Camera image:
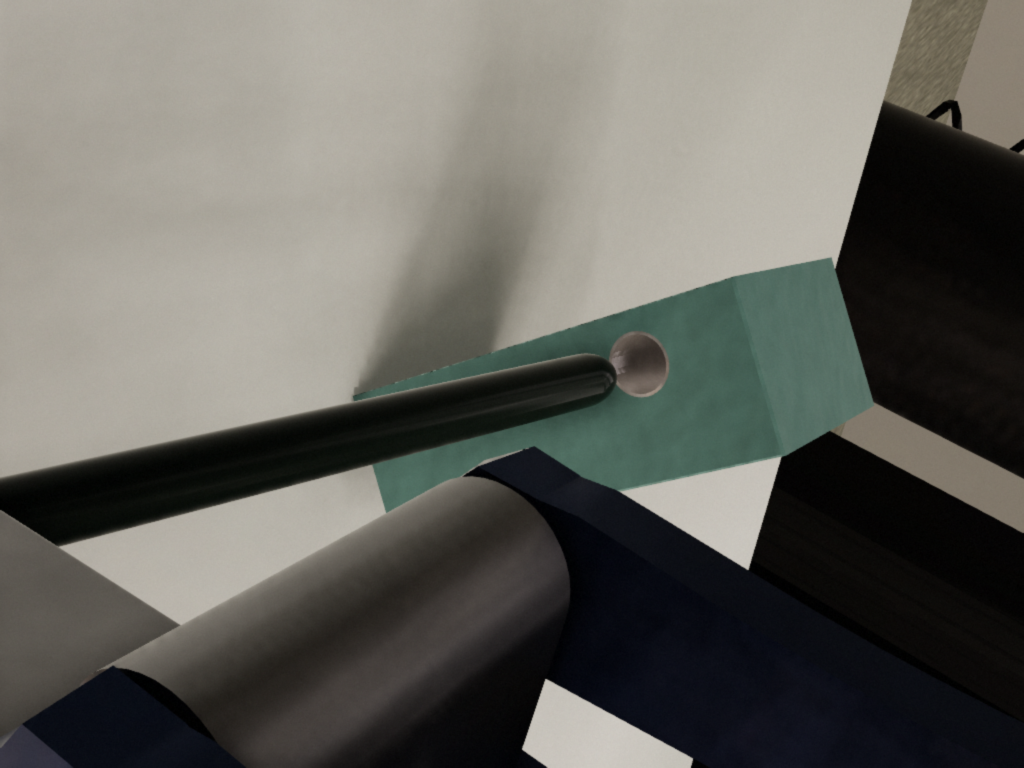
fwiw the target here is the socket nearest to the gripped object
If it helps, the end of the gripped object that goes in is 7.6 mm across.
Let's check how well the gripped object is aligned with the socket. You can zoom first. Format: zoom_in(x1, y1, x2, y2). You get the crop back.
zoom_in(490, 240, 750, 500)
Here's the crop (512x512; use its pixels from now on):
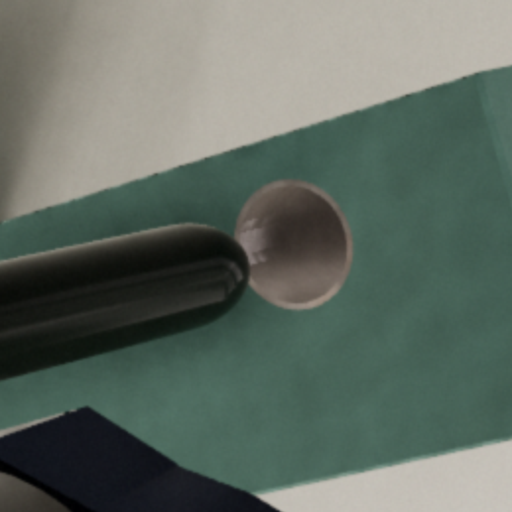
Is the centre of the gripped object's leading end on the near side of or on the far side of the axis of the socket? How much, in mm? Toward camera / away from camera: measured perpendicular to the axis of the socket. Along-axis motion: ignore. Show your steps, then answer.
Leading end at (235, 264), socket at (292, 244)
Gap along the axis ≈ 5.4 mm
Pushed straight in, it lands at (269, 254)
Its miss has a component of 25.2 px to the far side
Scale that way ≈ 11.92 px/mm
Offset = 25.2 / 11.92 = 2.1 mm
Final answer: 2.1 mm to the far side
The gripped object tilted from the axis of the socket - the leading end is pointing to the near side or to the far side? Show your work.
If it were straight, the gripped object would be seen about 29° from end-on
It's seen about 37° from end-on
Its rear end leans 37 - 29 = 8° to the far side, so its leading end points to the near side
Final answer: Near side
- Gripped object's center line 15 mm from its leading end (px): (104, 295)
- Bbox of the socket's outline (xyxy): [240, 185, 346, 303]
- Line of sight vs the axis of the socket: 28°
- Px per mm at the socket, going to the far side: 12.0
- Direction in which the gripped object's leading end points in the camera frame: [0.65, -0.15, 0.74]
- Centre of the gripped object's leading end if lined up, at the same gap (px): (259, 254)
